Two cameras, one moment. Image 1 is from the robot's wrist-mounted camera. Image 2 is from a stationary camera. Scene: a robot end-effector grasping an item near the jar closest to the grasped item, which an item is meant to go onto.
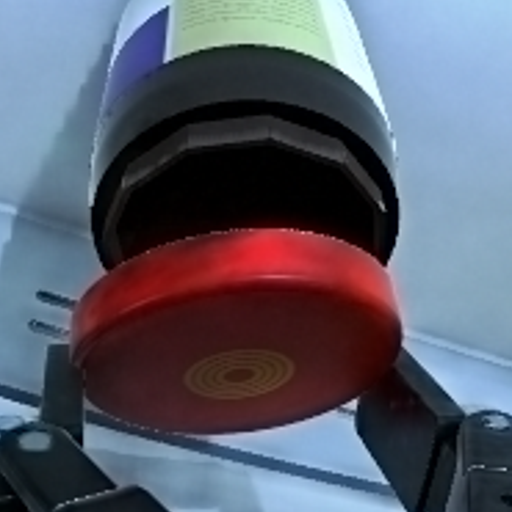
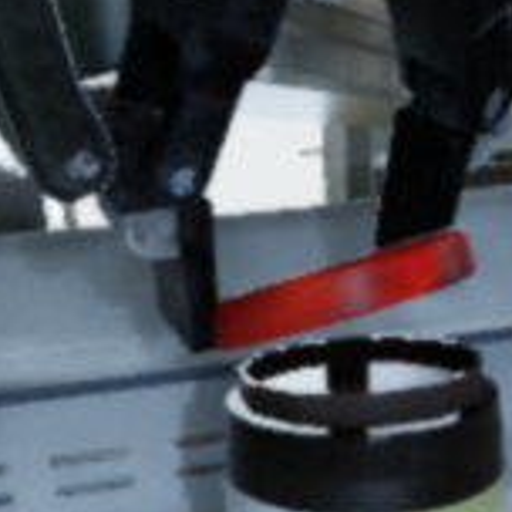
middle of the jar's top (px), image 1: [246, 258]
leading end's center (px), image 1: [234, 325]
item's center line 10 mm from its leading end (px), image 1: [238, 370]
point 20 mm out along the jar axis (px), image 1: [246, 334]
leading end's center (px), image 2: [340, 312]
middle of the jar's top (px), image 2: [357, 359]
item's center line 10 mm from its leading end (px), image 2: [329, 271]
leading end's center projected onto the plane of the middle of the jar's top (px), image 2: [341, 352]
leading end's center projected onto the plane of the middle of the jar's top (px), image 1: [234, 288]
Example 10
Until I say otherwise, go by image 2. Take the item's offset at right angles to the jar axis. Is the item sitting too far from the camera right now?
Yes
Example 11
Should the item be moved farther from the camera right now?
No
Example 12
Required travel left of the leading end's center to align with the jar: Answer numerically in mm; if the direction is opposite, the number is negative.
-3.9
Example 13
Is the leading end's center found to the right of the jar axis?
no
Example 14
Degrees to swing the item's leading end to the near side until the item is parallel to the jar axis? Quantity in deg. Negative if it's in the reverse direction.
-5
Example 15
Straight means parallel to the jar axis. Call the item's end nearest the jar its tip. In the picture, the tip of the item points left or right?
right
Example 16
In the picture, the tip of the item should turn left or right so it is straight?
left
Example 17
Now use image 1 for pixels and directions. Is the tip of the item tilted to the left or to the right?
The tip is tilted to the left.
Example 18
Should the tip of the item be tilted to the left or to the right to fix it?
The tip should be tilted to the right.
